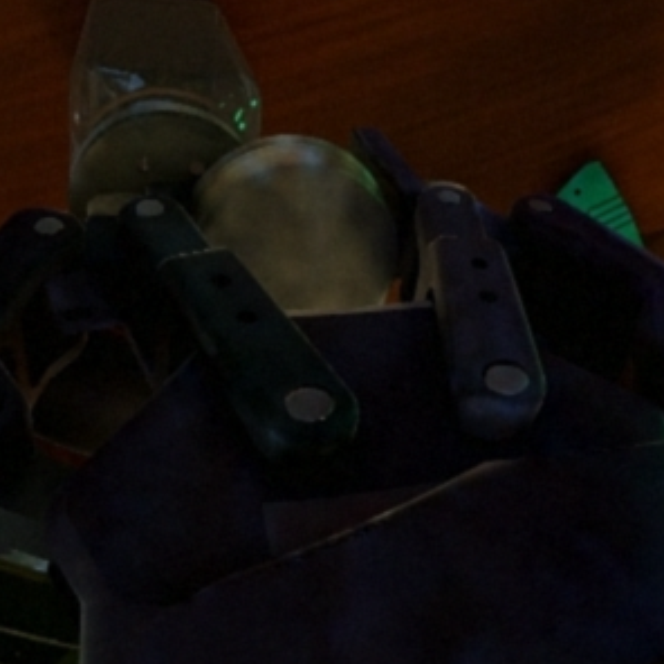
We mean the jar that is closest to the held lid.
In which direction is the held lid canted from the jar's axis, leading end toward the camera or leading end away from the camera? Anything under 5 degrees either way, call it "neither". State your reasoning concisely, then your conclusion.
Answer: If it were straight, the held lid would be seen about 33° from end-on
It's seen about 31° from end-on
Its back end leans 33 - 31 = 2° toward the camera, so its leading end points away from the camera
=> neither
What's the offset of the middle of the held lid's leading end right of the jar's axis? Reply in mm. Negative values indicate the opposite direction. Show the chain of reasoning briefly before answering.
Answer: Leading end at (286, 240), jar at (167, 210)
Gap along the axis ≈ 2.5 mm
Pushed straight on, it lands at (284, 234)
Its miss has a component of 104.8 px right
Scale that way ≈ 4.8 px/mm
Offset = 104.8 / 4.8 = 21.8 mm
=> +21.8
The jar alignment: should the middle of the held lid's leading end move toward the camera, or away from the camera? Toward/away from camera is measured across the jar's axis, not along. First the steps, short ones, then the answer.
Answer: Leading end at (286, 240), jar at (167, 210)
Gap along the axis ≈ 2.5 mm
Pushed straight on, it lands at (284, 234)
Its miss has a component of 57.5 px away from the camera
Scale that way ≈ 4.12 px/mm
Offset = 57.5 / 4.12 = 14.0 mm
=> toward
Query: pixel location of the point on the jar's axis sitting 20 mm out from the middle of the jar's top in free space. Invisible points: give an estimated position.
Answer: (174, 261)
